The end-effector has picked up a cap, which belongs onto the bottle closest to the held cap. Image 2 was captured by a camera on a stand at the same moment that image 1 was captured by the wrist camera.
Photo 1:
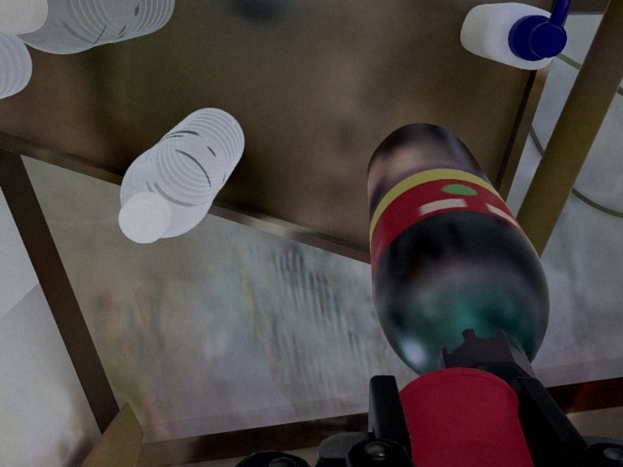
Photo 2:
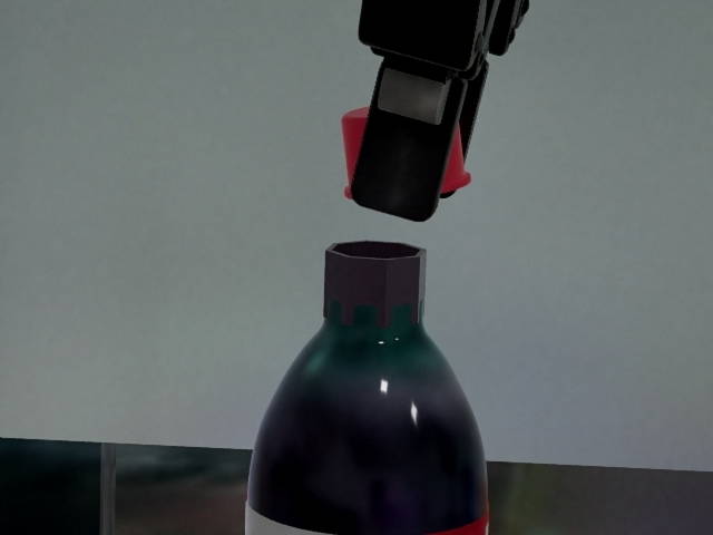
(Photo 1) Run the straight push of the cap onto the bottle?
Not yet. Swing the cap's back end 2 degrees to the right and 9 degrees toward the viewer, pivoting on its leading end. Move the cap 0.011 m to the right and 0.009 m away from the viewer. Then guide it straight on.
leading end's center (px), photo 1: (453, 414)
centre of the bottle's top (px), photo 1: (492, 399)
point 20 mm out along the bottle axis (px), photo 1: (509, 449)
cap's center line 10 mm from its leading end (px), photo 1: (460, 446)
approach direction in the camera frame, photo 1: [0.06, -0.37, 0.93]
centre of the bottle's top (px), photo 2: (376, 249)
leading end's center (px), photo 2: (408, 188)
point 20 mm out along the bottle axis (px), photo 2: (379, 171)
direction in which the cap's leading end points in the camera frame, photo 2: [0.12, 0.98, 0.19]
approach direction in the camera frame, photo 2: [-0.04, 0.98, 0.21]
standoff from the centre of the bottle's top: 0.014 m
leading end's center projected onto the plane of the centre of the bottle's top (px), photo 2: (405, 241)
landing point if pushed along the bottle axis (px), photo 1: (446, 383)
